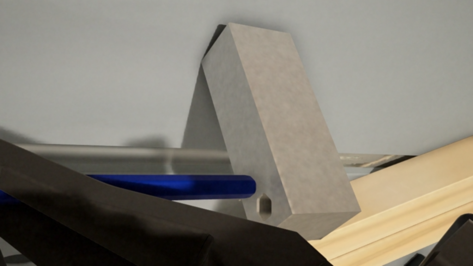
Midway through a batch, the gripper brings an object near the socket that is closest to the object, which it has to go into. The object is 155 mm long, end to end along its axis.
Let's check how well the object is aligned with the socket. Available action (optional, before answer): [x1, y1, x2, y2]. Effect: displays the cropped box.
[170, 130, 300, 260]
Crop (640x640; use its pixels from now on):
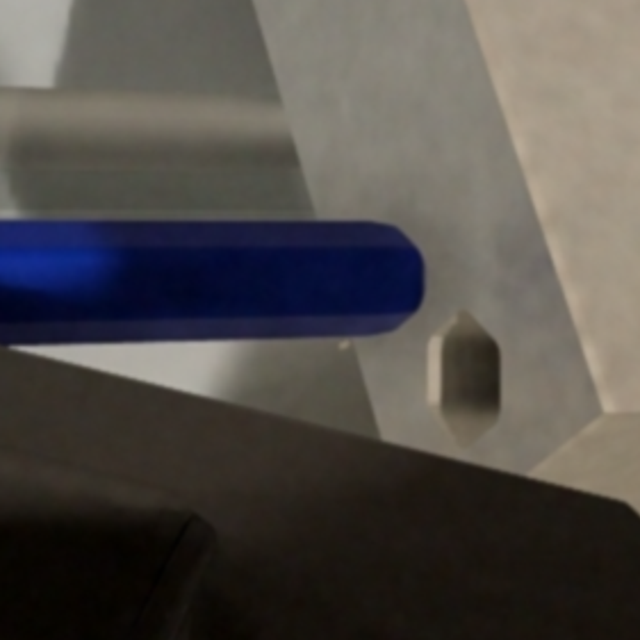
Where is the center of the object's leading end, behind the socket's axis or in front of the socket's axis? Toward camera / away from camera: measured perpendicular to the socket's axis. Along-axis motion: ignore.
in front
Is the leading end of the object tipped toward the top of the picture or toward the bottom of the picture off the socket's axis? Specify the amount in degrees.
0°
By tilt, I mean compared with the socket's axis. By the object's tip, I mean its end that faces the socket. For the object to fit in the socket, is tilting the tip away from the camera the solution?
No
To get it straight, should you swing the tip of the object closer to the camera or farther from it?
closer
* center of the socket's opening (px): [463, 379]
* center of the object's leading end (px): [408, 278]
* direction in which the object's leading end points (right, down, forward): [0.82, 0.05, 0.57]
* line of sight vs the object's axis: 53°
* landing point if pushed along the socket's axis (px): [478, 277]
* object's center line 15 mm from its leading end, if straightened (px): [184, 279]
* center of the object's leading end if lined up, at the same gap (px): [393, 381]
